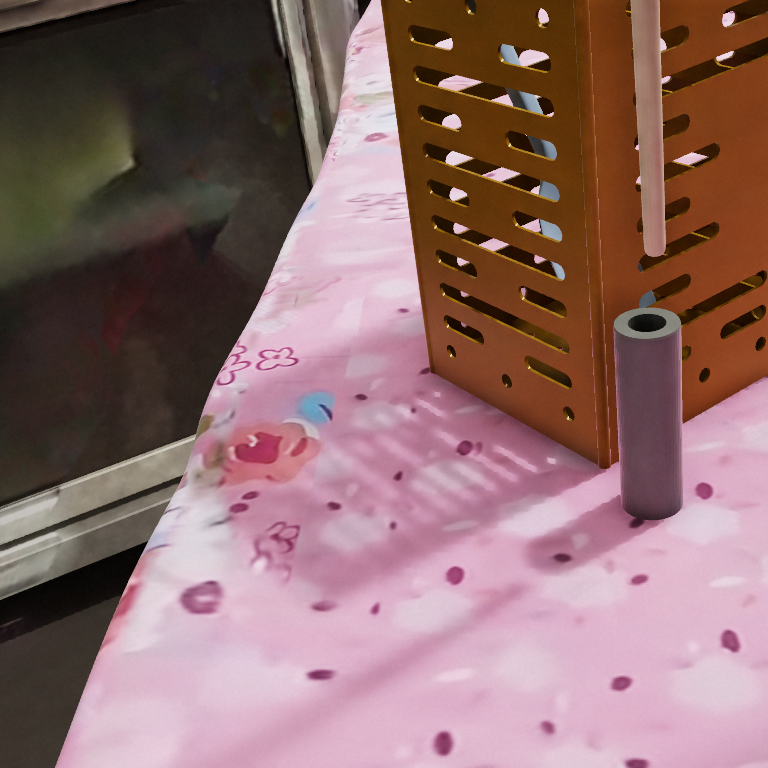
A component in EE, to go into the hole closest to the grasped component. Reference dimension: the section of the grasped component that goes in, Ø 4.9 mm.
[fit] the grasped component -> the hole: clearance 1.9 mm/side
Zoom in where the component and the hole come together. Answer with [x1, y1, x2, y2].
[508, 130, 768, 390]
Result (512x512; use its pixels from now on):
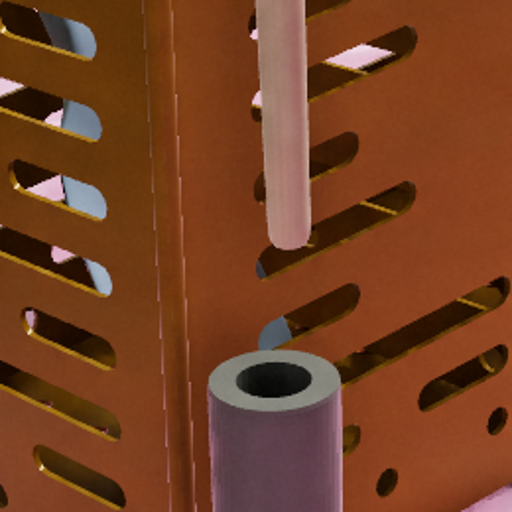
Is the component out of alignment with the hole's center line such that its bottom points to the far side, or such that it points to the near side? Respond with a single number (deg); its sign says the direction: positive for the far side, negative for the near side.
4
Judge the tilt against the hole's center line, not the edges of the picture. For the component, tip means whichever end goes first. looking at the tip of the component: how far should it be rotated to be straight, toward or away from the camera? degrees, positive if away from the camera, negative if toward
-4°
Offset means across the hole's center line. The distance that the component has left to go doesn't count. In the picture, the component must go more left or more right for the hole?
More left
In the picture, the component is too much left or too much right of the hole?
Too much right
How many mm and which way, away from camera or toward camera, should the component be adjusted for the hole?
4 mm away from the camera.
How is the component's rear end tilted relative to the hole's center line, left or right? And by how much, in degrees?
left, 1°
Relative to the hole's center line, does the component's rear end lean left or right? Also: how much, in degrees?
left, 1°
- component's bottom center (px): [289, 243]
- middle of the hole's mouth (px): [273, 379]
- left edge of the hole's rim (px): [235, 381]
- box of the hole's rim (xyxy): [235, 361, 312, 398]
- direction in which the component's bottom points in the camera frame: [0.16, 0.81, 0.56]
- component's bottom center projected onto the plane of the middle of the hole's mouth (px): [293, 394]
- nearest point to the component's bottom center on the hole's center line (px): [269, 230]
